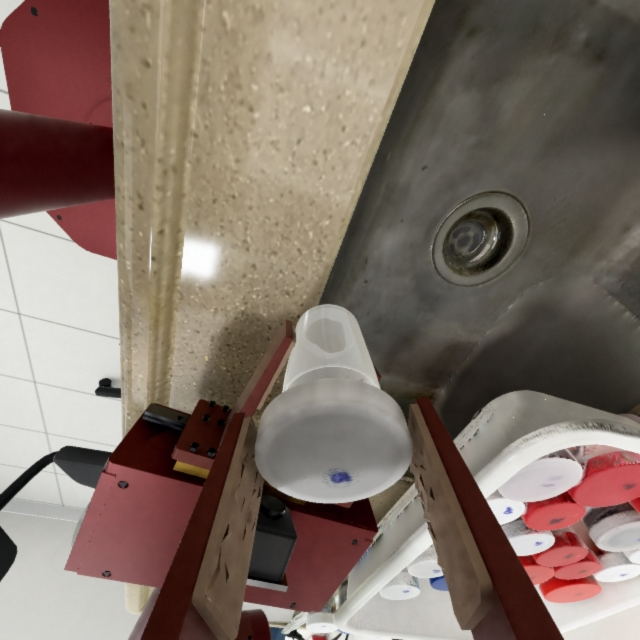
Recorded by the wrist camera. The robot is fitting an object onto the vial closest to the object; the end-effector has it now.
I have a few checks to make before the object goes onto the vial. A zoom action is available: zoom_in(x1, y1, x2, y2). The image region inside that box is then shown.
zoom_in(260, 250, 510, 500)
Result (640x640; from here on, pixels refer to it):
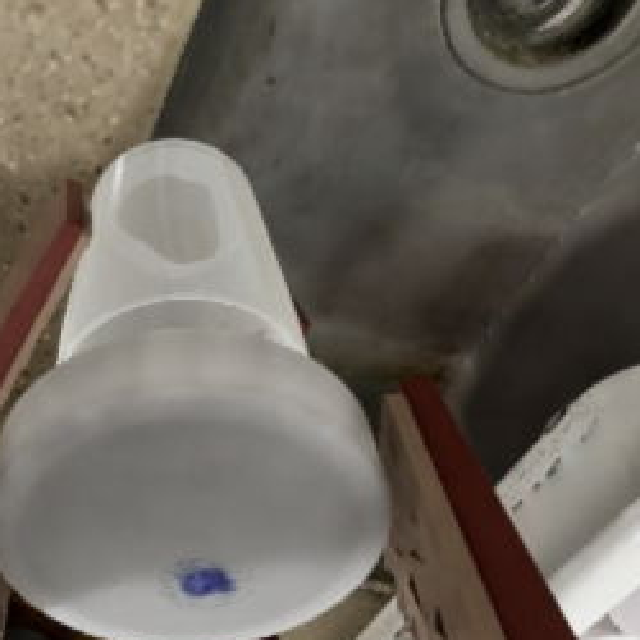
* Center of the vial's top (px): [184, 398]
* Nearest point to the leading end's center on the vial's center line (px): [191, 529]
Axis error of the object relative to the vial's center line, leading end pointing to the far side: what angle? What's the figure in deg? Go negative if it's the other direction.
1
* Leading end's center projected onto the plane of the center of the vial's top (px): [178, 341]
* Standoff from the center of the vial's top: 21 mm
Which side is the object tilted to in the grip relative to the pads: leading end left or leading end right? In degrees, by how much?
0 deg
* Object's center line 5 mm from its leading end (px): [186, 507]
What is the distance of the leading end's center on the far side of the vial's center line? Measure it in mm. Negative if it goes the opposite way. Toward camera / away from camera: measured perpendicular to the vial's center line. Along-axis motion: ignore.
-12
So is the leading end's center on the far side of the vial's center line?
No
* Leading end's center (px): [184, 468]
